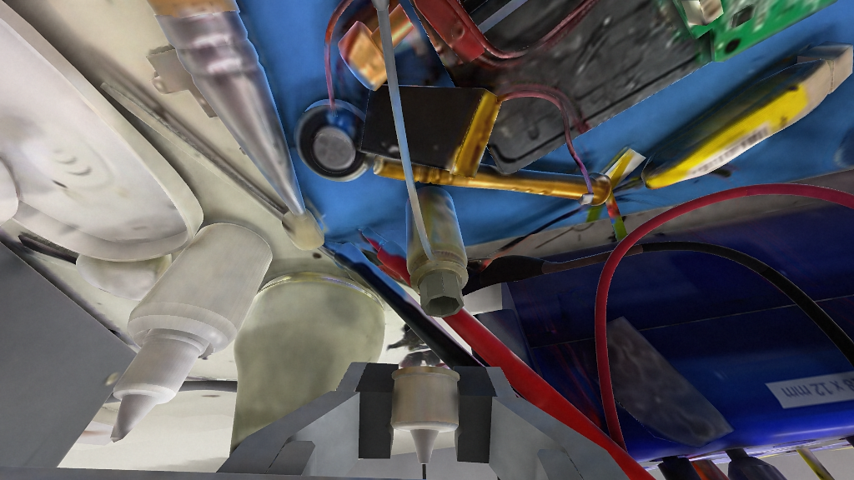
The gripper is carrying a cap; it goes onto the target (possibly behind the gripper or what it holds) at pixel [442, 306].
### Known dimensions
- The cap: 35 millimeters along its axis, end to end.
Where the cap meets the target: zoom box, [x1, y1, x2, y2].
[320, 200, 600, 480]
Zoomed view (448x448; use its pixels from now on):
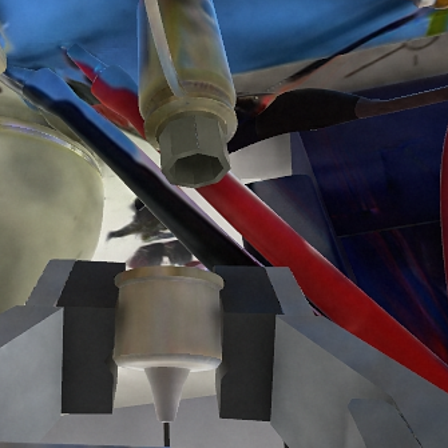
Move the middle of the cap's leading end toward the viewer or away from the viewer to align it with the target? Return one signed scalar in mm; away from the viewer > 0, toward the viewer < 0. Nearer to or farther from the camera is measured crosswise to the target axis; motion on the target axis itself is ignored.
-8.7
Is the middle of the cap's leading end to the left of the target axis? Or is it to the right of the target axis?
left
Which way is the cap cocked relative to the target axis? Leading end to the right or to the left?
right
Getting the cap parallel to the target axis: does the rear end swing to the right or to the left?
right
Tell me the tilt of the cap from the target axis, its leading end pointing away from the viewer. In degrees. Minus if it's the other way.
-6
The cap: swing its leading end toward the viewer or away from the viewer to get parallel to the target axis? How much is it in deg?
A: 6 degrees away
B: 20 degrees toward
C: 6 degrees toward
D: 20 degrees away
A
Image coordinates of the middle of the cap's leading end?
(168, 281)
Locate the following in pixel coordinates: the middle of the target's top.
(196, 169)
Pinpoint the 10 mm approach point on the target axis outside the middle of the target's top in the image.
(202, 217)
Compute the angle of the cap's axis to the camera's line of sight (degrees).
76 degrees
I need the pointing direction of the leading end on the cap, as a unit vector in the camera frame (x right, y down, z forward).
[0.02, -0.75, 0.66]
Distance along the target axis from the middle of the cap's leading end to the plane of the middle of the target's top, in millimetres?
17.1 mm
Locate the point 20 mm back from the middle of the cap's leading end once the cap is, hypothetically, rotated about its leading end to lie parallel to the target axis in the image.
(177, 426)
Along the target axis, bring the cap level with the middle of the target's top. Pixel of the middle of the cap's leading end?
(163, 196)
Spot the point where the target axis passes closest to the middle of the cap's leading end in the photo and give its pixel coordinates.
(207, 257)
